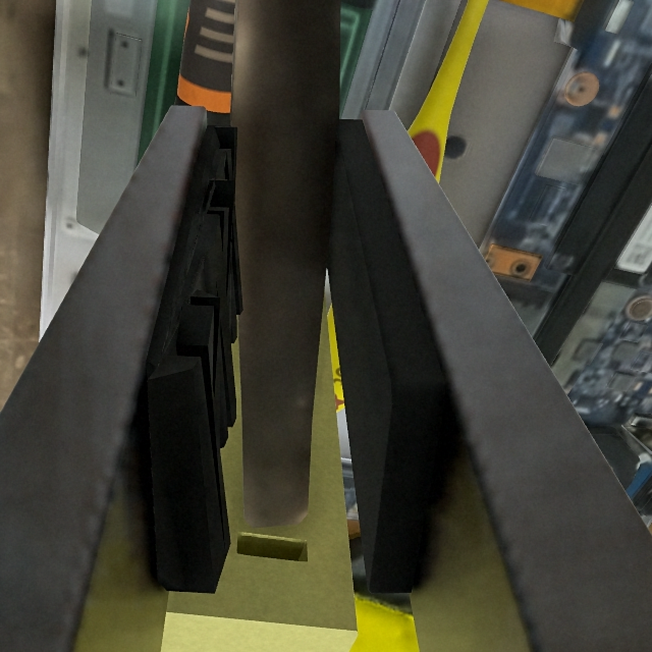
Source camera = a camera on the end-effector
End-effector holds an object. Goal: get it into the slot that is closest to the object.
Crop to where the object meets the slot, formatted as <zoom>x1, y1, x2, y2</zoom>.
<zoom>170, 310, 460, 600</zoom>
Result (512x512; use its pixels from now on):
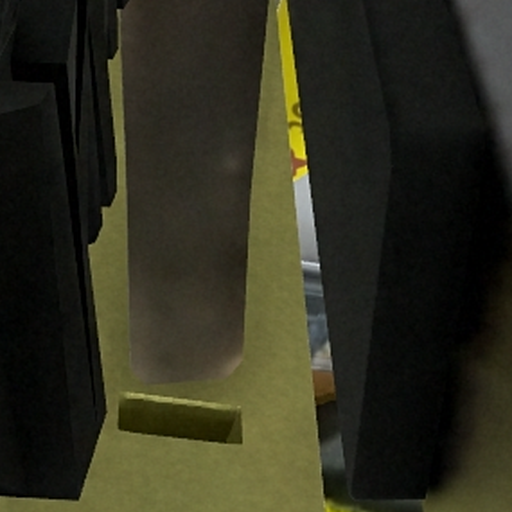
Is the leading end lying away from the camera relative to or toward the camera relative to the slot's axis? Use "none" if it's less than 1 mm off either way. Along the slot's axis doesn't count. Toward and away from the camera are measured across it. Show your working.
Leading end at [185, 372], slot at [180, 418]
Gap along the axis ≈ 4.4 mm
Pushed straight in, it lands at [174, 402]
Its miss has a component of 12.6 px away from the camera
Scale that way ≈ 9.01 px/mm
Offset = 12.6 / 9.01 = 1.4 mm
Answer: Away
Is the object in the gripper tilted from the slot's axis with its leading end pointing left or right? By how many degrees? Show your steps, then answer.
Leading end at [185, 372]
30 mm back along its center line: [191, 109]
If it were straight, that would be at [274, 127]
The difference has a component of 84.1 px left
At about 13.07 px/mm, that's 84.1 / 13.07 = 6.4 mm
Its back end leans asin(6.4 / 30) = 12° that way, so its leading end points right
Answer: Right, 12°
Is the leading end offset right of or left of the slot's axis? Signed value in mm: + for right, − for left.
-1.0
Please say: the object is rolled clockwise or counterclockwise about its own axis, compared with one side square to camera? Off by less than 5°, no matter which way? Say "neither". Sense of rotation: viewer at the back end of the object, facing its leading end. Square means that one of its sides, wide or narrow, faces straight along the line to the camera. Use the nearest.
Counterclockwise
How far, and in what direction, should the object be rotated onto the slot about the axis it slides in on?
5 degrees clockwise
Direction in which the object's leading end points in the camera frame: [-0.06, 0.82, 0.56]
